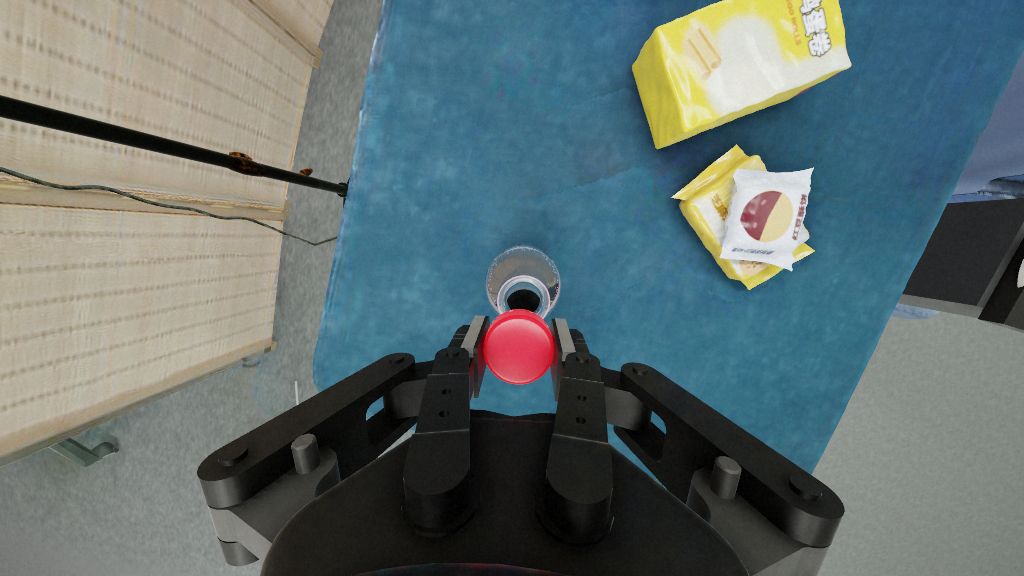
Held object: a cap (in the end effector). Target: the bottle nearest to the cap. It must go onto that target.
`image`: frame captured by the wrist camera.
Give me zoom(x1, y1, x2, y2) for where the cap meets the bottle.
zoom(440, 260, 590, 410)
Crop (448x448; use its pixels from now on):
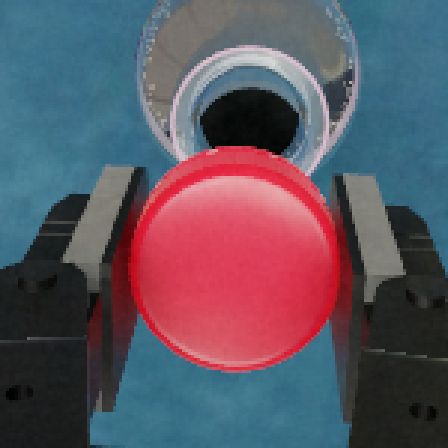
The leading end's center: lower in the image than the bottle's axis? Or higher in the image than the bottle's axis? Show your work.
Leading end at (235, 243), bottle at (250, 142)
Gap along the axis ≈ 37.4 mm
Pushed straight on, it lands at (237, 180)
Its miss has a component of 37.9 px toward the bottom of the picture
Scale that way ≈ 5.04 px/mm
Offset = 37.9 / 5.04 = 7.5 mm
Answer: lower
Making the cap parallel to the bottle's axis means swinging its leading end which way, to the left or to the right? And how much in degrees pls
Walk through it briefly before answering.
Leading end at (235, 243)
10 mm back along its center line: (235, 259)
If it were straight, that would be at (235, 266)
The difference has a component of 0.2 px to the right
At about 6.87 px/mm, that's 0.2 / 6.87 = 0.0 mm
Its rear end leans asin(0.0 / 10) = 0° that way
Answer: 0°
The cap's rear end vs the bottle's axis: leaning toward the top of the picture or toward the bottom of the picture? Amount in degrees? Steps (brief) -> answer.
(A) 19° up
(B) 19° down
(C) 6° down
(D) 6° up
Leading end at (235, 243)
10 mm back along its center line: (235, 259)
If it were straight, that would be at (235, 266)
The difference has a component of 6.7 px toward the top of the picture
At about 6.56 px/mm, that's 6.7 / 6.56 = 1.0 mm
Its rear end leans asin(1.0 / 10) = 6° that way, so its leading end points toward the bottom of the picture
Answer: D
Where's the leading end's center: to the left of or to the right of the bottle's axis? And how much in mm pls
left, 2.4 mm
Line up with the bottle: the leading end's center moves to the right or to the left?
right
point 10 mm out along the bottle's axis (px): (250, 155)
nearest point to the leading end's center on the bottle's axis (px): (251, 197)
